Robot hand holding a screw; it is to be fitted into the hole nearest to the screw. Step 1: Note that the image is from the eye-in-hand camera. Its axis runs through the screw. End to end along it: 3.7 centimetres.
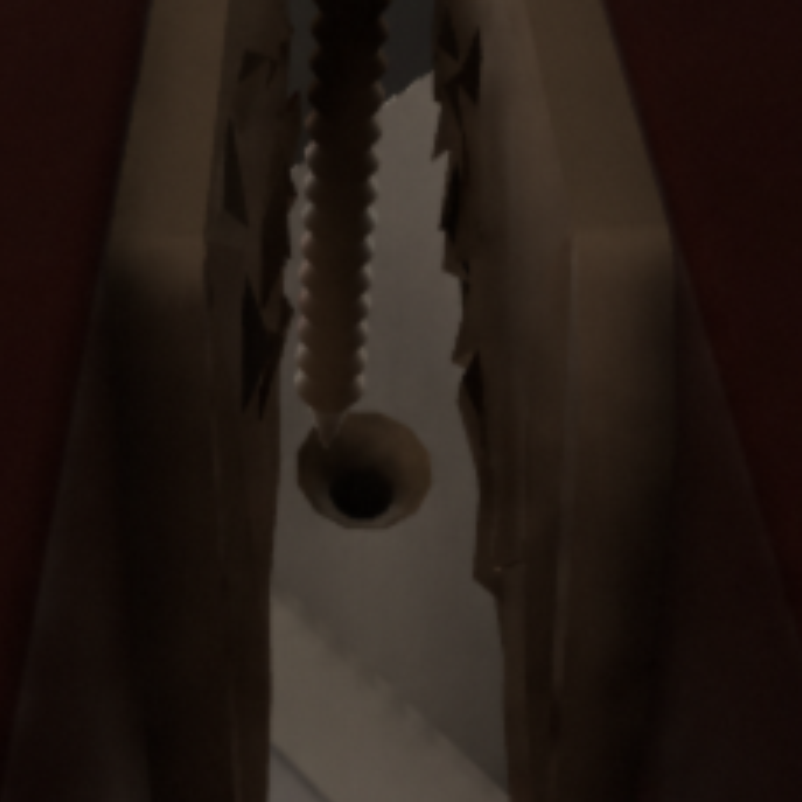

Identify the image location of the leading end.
[326, 451]
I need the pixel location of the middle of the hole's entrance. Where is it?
[364, 468]
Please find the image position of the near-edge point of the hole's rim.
[360, 520]
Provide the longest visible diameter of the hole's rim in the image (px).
116 px
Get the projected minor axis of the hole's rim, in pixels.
100 px
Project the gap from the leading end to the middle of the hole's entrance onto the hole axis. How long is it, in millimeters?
7 mm
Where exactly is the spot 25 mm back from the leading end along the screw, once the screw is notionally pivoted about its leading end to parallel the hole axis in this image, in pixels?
[349, 87]
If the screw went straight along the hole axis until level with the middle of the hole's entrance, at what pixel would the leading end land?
[321, 528]
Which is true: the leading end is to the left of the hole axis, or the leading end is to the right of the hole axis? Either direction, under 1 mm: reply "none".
left
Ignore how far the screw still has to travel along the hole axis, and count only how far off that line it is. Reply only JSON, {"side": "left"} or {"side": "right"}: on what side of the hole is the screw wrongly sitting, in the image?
{"side": "left"}
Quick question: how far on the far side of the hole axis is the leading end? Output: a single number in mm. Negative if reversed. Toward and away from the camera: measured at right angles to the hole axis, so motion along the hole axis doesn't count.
-4
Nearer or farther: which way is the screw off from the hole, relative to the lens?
Nearer
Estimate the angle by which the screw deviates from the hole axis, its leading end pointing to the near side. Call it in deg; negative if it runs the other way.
5
